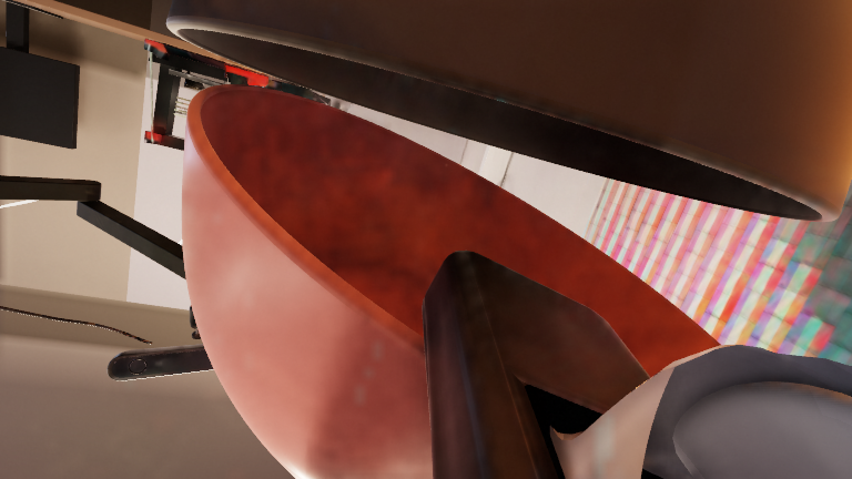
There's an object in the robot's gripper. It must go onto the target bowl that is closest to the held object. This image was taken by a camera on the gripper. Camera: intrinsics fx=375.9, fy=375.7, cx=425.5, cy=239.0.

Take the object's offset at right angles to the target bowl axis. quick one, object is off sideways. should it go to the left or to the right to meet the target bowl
to the left
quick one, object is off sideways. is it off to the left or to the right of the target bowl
to the right
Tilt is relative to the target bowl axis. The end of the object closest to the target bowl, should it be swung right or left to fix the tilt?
It should be swung left.
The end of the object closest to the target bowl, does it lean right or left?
It leans right.
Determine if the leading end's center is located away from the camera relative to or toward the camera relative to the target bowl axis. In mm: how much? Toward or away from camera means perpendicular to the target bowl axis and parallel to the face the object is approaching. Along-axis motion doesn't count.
Hard to tell from this view: probably between 15.0 mm toward and 6.0 mm away. I'd look again from closer, or from another side.
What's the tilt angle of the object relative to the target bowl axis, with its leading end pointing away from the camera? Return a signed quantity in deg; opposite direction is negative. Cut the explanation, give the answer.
-3
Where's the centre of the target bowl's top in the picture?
(480, 134)
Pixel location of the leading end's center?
(497, 217)
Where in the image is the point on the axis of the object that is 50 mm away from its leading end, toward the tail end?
(424, 335)
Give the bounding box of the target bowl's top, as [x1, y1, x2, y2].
[164, 23, 834, 223]
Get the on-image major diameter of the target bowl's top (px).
697 px
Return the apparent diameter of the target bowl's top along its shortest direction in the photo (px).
50 px
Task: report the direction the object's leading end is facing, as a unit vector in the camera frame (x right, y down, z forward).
[0.47, -0.82, -0.32]
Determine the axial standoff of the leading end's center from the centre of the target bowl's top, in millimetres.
23.4 mm
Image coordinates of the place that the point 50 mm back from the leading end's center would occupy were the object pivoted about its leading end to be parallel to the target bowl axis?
(451, 352)
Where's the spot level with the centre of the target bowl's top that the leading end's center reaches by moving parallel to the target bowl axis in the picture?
(522, 144)
